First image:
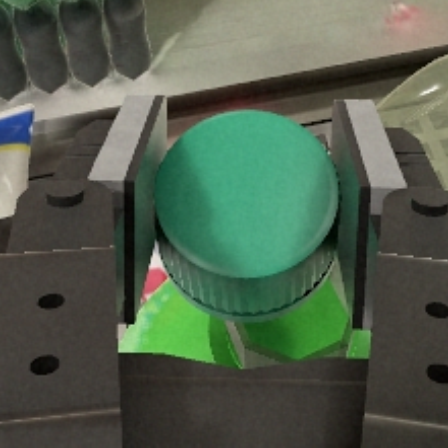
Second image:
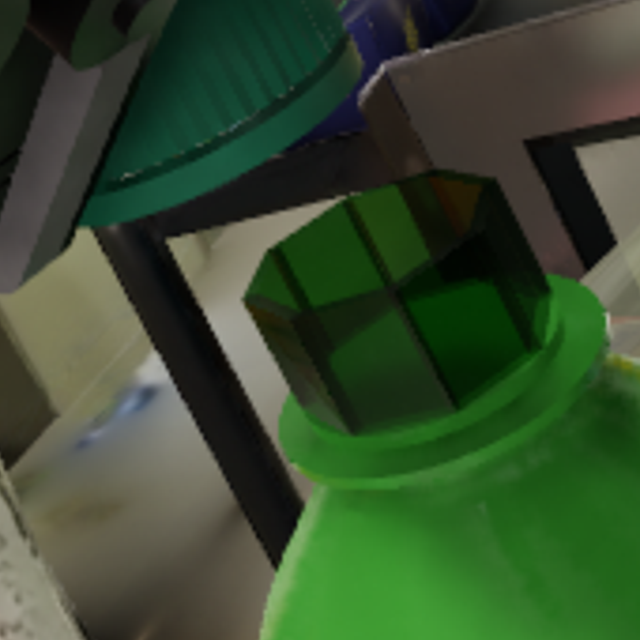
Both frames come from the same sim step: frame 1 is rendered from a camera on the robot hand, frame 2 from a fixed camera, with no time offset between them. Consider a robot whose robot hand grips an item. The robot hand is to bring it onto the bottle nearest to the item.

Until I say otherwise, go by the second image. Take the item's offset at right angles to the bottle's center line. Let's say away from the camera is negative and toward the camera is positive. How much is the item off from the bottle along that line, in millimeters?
+3 mm

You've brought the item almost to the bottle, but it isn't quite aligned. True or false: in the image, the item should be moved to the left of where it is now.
False
